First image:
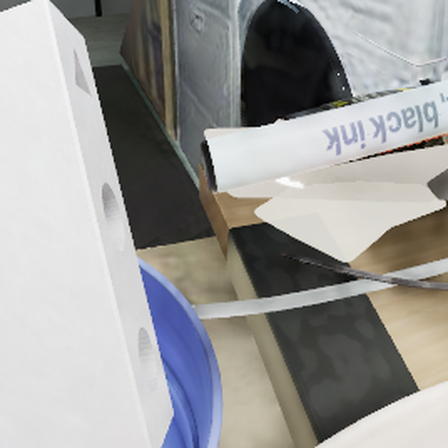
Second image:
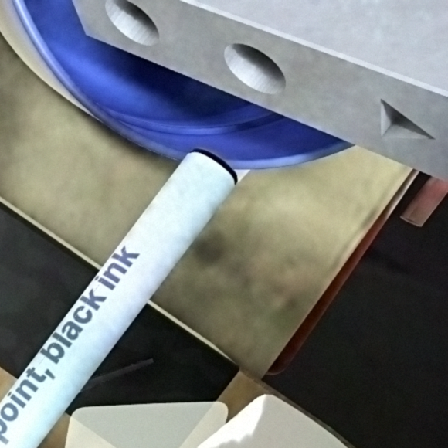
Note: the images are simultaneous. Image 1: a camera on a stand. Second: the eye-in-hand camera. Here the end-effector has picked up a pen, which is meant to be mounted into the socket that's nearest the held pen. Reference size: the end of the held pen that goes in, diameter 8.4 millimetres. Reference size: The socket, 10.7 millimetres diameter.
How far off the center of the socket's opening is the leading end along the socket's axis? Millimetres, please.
15.3 mm
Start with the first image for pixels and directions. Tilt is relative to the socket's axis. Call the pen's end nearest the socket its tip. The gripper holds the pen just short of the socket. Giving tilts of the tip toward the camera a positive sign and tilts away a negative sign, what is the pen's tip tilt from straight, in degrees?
+6°
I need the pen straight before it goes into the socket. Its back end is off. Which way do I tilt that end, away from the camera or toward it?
Toward the camera.
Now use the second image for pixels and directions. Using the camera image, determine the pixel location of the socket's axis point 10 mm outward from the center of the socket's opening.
(215, 121)
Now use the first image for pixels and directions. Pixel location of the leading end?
(205, 167)
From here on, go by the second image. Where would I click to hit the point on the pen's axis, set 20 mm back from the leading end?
(134, 271)
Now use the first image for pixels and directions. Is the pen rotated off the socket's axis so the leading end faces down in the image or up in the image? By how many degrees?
3° up
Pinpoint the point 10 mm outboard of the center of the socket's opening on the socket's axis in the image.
(177, 200)
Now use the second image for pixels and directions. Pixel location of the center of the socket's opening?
(254, 69)
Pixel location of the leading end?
(216, 163)
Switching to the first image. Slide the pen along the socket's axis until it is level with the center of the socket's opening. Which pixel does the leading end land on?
(110, 193)
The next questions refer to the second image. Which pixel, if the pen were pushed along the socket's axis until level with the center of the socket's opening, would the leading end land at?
(276, 83)
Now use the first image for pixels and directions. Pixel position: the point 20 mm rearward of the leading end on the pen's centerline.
(328, 138)
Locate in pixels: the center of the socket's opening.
(113, 216)
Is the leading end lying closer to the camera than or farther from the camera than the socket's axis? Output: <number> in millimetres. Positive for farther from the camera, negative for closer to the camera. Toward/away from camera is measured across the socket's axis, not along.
+1.7
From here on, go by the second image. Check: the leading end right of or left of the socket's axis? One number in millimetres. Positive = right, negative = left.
+3.9
